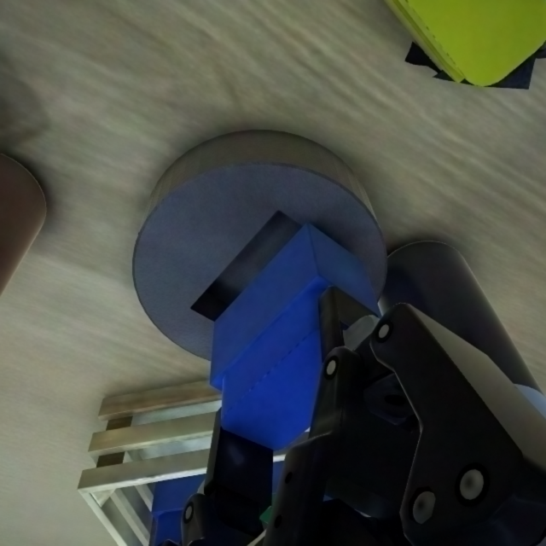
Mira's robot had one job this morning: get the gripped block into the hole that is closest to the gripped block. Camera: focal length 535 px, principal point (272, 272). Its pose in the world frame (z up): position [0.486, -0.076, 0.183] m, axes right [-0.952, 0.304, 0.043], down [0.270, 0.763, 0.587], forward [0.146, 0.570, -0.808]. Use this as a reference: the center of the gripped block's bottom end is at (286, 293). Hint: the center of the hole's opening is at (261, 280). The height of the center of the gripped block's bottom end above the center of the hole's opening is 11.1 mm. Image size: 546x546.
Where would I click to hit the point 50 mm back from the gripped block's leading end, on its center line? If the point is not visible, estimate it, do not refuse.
(296, 377)

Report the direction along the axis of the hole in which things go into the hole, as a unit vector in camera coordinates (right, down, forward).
[-0.04, -0.59, 0.81]

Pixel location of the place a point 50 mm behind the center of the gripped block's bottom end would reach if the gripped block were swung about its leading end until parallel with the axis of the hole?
(295, 382)

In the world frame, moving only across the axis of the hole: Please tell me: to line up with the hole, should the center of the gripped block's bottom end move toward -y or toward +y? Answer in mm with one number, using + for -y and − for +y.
2.4

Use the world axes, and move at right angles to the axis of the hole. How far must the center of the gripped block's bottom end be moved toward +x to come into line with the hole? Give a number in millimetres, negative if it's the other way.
10.1

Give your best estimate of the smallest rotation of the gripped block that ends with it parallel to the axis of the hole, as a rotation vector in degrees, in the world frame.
[-3, 1, 0]

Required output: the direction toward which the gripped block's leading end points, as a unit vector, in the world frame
[0.02, 0.05, -1.00]

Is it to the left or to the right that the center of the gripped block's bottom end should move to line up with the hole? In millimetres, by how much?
left, 10.4 mm

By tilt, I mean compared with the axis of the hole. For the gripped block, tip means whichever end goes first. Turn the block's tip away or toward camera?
toward

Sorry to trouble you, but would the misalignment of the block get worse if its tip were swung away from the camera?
Yes

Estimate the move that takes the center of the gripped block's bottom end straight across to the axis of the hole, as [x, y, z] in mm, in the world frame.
[10.1, -2.4, 0.0]
